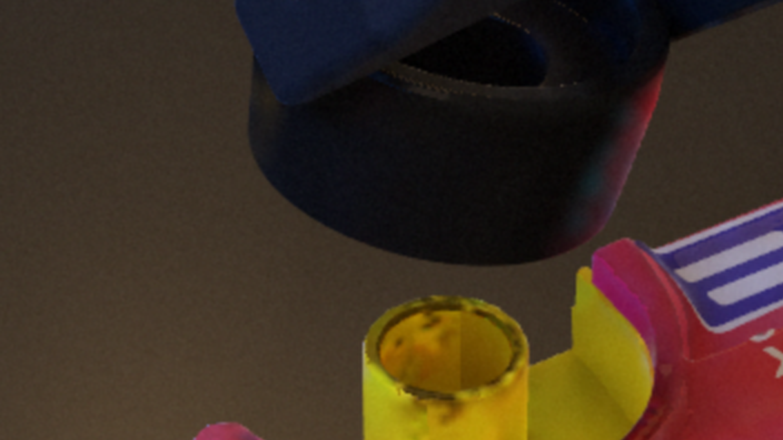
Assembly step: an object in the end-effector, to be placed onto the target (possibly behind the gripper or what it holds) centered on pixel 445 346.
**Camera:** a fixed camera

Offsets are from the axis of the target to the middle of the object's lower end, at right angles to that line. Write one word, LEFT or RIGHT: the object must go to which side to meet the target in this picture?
RIGHT

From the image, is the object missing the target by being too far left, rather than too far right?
Yes

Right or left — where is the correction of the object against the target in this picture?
Right

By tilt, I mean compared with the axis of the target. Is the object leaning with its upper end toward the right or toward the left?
Its upper end is leaning toward the right.

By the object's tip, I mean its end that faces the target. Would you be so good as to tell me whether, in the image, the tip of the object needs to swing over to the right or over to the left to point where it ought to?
It needs to swing 11° over to the right.

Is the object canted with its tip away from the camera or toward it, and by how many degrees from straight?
Tip toward the camera, 6°

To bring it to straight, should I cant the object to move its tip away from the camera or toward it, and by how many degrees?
Tip away from the camera, 6°

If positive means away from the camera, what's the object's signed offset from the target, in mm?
+3 mm

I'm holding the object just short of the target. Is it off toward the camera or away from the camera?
It's off away from the camera.

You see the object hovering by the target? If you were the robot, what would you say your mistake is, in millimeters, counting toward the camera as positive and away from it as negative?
-3 mm
